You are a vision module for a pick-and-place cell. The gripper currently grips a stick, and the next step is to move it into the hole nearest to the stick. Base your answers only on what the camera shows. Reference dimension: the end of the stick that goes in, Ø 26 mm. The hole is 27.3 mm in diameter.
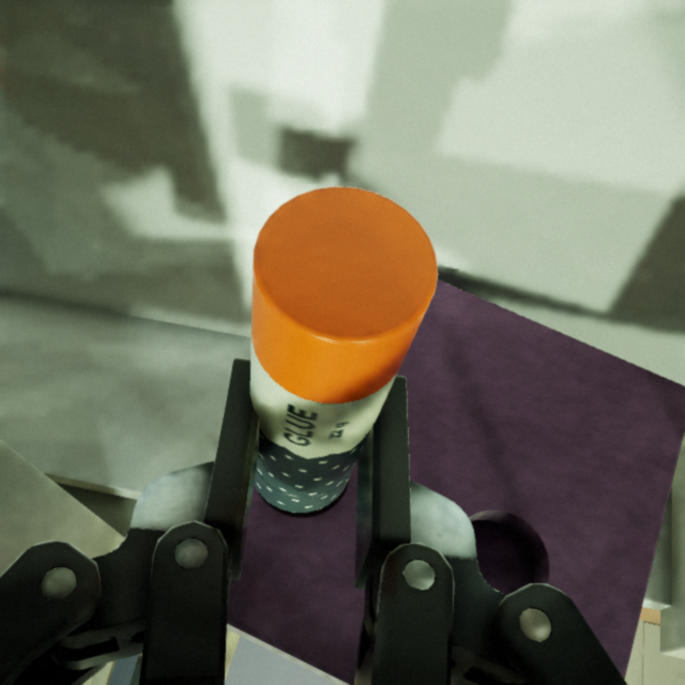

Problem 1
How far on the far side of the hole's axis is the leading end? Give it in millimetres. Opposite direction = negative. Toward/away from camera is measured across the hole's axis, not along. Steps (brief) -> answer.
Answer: Leading end at x=300, y=462, hole at x=301, y=468
Gap along the axis ≈ 17.3 mm
Pushed straight in, it lands at x=297, y=480
Its miss has a component of 13.3 px nearer to the camera
Scale that way ≈ 3.56 px/mm
Offset = 13.3 / 3.56 = 3.7 mm
=> -3.7
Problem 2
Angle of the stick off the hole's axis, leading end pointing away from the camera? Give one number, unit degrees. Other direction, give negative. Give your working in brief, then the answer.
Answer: Leading end at x=300, y=462
50 mm back along its center line: x=314, y=383
If it were straight, that would be at x=311, y=386
The difference has a component of 3.3 px further from the camera
At about 4.81 px/mm, that's 3.3 / 4.81 = 0.7 mm
Its rear end leans asin(0.7 / 50) = 1° that way, so its leading end points nearer to the camera
=> -1
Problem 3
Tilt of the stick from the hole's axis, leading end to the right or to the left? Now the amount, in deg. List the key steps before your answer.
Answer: Leading end at x=300, y=462
50 mm back along its center line: x=314, y=383
If it were straight, that would be at x=311, y=386
The difference has a component of 2.5 px to the right
At about 5.21 px/mm, that's 2.5 / 5.21 = 0.5 mm
Its rear end leans asin(0.5 / 50) = 1° that way, so its leading end points to the left
=> 1° left
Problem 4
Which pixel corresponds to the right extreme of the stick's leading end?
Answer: x=351, y=470
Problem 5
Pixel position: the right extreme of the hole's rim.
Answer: x=351, y=475
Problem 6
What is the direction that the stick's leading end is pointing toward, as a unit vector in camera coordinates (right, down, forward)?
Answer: [-0.11, 0.45, 0.89]
